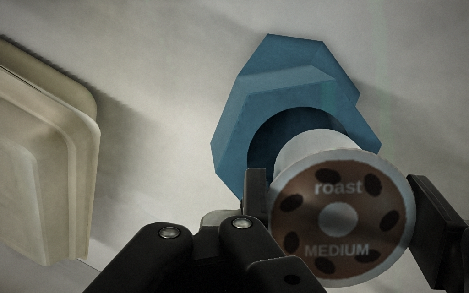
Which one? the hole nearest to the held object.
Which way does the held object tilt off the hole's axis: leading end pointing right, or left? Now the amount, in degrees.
right, 7°
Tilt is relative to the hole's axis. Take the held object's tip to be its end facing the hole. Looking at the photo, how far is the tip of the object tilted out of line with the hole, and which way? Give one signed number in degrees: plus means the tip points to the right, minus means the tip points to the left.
7°
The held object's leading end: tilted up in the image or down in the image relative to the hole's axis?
up
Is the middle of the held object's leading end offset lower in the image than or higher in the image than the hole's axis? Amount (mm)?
lower, 3.8 mm
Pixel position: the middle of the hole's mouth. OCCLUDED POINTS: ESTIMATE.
(299, 159)
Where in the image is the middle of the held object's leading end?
(318, 170)
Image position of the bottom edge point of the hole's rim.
(297, 208)
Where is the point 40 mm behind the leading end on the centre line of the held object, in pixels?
(335, 216)
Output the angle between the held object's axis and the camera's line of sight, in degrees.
24°
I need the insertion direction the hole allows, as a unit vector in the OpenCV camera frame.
[-0.10, -0.31, 0.95]
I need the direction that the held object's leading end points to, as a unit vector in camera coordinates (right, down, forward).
[0.02, -0.34, 0.94]
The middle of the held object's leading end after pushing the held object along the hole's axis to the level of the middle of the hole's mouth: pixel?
(315, 167)
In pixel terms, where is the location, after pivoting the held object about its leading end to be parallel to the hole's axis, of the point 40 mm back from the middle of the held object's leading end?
(350, 213)
